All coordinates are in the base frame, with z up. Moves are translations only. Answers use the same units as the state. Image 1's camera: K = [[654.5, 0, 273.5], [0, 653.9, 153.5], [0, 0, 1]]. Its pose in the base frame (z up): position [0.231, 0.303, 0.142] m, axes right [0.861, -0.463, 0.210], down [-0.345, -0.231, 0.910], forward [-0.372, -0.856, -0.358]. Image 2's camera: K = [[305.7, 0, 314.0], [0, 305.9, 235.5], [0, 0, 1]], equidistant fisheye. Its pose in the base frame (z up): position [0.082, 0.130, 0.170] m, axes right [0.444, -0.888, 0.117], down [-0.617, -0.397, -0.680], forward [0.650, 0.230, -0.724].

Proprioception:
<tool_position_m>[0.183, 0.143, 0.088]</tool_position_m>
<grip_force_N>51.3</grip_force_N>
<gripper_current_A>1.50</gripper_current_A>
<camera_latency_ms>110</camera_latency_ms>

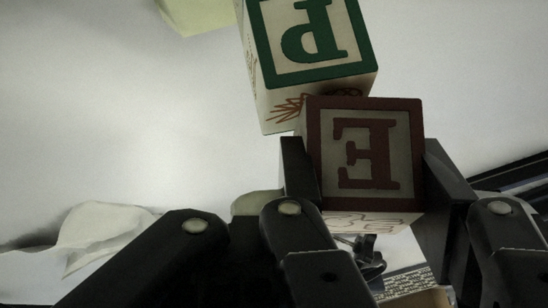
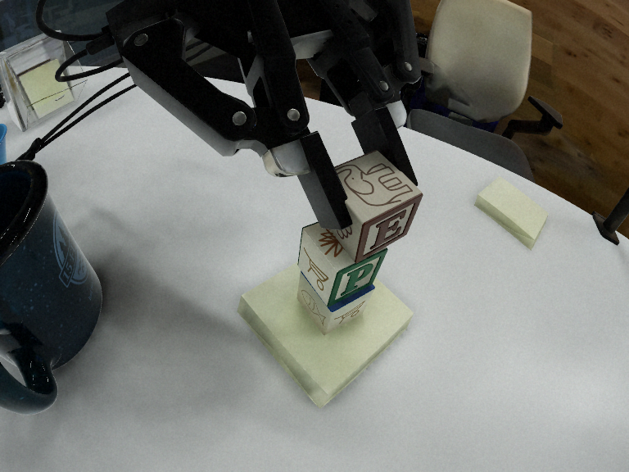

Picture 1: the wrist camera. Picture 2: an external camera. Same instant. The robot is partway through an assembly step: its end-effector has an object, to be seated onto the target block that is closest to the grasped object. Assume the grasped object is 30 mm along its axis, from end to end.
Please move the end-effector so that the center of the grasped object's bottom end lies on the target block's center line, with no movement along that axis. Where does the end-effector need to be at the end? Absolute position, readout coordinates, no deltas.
[0.176, 0.148, 0.088]
